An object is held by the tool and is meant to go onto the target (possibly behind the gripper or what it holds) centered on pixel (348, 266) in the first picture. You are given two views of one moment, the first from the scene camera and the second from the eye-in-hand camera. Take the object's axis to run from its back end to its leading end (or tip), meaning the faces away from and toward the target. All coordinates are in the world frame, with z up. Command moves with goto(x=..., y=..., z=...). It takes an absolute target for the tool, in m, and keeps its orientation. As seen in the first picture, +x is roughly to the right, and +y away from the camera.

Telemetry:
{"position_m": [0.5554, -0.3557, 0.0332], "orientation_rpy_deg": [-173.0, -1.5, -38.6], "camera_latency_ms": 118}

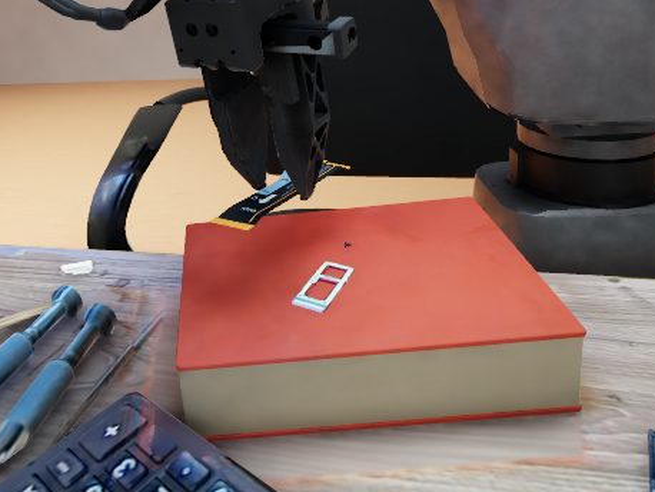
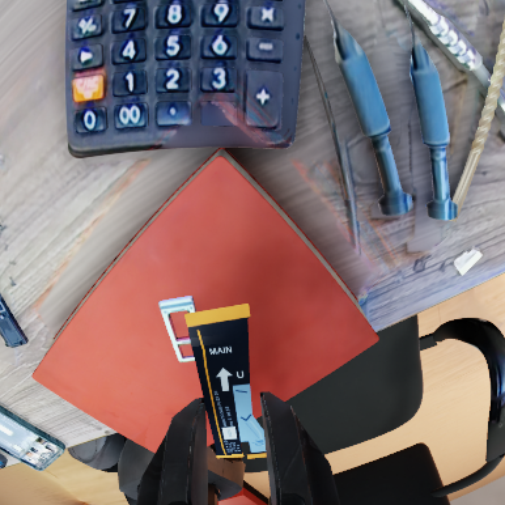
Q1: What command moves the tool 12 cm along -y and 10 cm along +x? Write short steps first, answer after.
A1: Now at [0.5554, -0.3557, 0.0332]
Move by [0.1000, -0.1200, 0.0000]
x: 0.5554 + 0.1000 = 0.6554
y: -0.3557 - 0.1200 = -0.4757
z: 0.0332 + 0.0000 = 0.0332
=> goto(x=0.6554, y=-0.4757, z=0.0332)
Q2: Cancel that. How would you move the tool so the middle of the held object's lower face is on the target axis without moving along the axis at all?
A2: goto(x=0.5809, y=-0.3589, z=0.0332)
